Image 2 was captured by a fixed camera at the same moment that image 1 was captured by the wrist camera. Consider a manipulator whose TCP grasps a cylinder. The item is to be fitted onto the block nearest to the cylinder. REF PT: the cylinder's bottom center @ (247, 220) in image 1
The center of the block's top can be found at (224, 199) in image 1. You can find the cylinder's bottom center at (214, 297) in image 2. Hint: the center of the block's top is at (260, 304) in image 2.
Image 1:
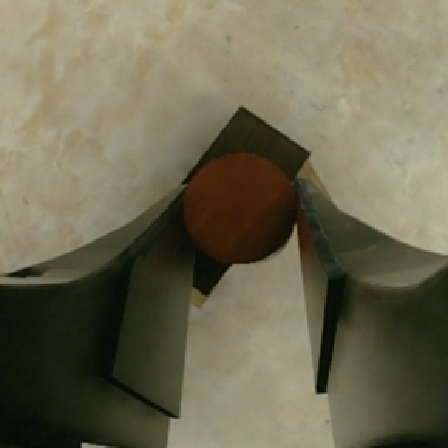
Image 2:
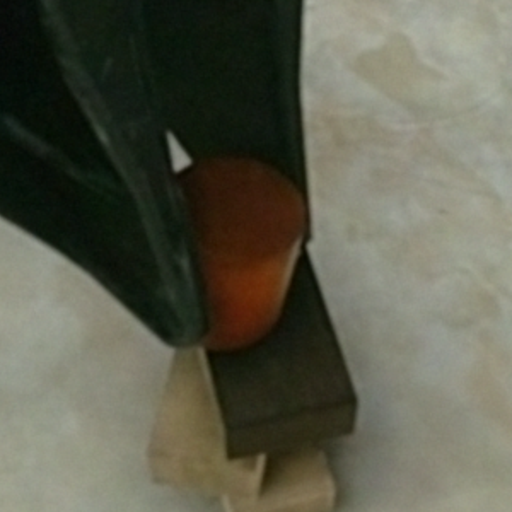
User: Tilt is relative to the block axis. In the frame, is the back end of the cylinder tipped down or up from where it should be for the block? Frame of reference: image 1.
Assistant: up
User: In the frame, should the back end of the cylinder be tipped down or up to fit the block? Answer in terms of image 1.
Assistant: down
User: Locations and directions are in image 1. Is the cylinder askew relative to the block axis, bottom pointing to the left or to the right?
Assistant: Right
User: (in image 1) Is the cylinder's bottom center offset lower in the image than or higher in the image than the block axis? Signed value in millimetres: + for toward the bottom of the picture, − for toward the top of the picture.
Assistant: 7.1
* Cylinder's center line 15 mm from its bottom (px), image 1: (243, 214)
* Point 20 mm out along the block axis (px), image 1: (224, 195)
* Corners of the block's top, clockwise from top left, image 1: (241, 103), (313, 152), (206, 298), (132, 242)
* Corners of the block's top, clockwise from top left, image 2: (172, 218), (293, 198), (361, 402), (223, 431)
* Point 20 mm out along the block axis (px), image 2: (261, 247)
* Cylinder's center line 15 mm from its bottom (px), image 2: (224, 252)
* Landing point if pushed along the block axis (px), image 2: (215, 308)
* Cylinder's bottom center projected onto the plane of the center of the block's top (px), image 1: (247, 220)
